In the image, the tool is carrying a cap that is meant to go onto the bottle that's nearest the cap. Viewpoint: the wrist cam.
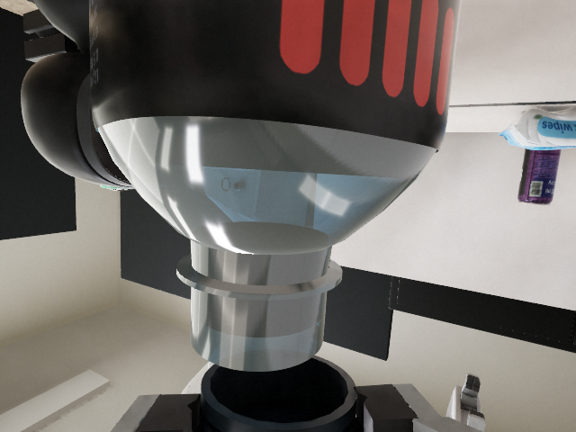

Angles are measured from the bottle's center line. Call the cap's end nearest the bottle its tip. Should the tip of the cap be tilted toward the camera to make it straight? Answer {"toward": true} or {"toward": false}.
{"toward": true}
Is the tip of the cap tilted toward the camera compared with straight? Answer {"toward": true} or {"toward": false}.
{"toward": false}
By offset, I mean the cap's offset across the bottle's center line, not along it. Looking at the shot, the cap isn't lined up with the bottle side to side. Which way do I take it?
Left
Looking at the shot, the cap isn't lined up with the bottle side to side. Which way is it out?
Right
